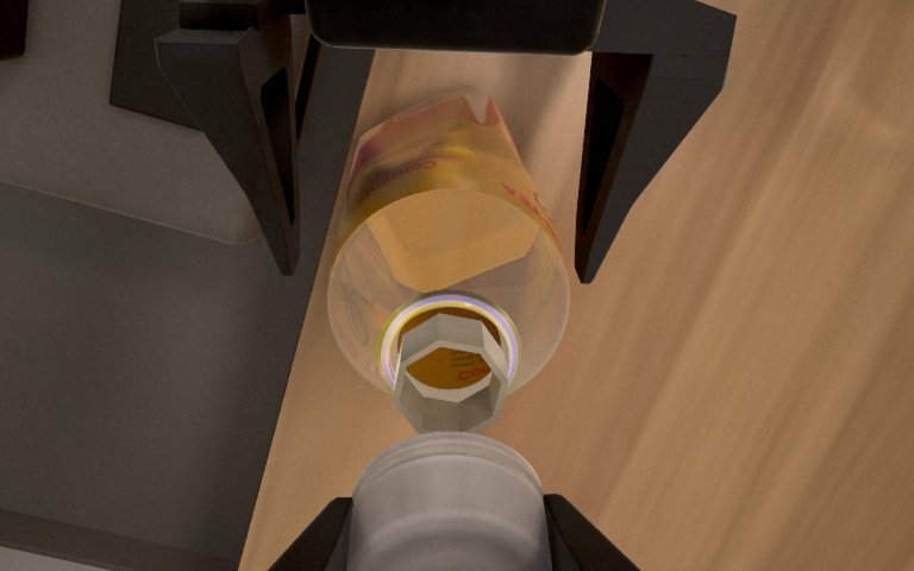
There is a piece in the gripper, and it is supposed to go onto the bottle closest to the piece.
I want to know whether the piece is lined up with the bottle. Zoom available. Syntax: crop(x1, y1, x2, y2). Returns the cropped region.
crop(270, 221, 620, 571)
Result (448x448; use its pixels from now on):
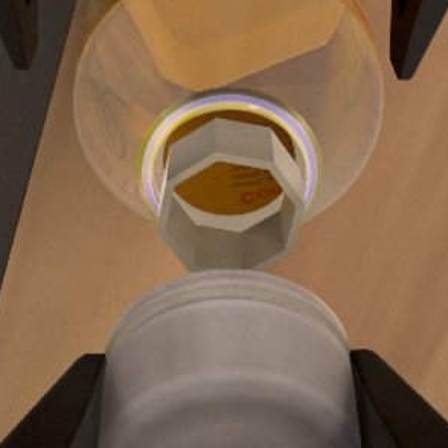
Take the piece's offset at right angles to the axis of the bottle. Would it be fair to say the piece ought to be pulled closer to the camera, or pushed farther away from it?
pushed
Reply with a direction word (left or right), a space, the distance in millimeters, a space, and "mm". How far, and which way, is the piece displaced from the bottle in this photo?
left 0.7 mm
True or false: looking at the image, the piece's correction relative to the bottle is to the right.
True
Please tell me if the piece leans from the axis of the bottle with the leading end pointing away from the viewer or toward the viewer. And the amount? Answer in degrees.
5.3 degrees toward
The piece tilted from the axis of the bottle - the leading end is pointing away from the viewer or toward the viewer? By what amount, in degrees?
5.3 degrees toward
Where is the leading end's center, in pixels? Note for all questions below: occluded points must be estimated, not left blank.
[227, 365]
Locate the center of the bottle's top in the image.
[230, 218]
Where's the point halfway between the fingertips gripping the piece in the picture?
[227, 392]
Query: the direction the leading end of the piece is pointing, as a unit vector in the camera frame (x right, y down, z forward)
[-0.03, -0.48, 0.88]
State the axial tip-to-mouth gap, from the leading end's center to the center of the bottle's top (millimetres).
37.4
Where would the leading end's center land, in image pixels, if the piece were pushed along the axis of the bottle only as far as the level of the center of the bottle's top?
[225, 206]
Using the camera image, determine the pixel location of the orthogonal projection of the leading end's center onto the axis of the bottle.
[233, 380]
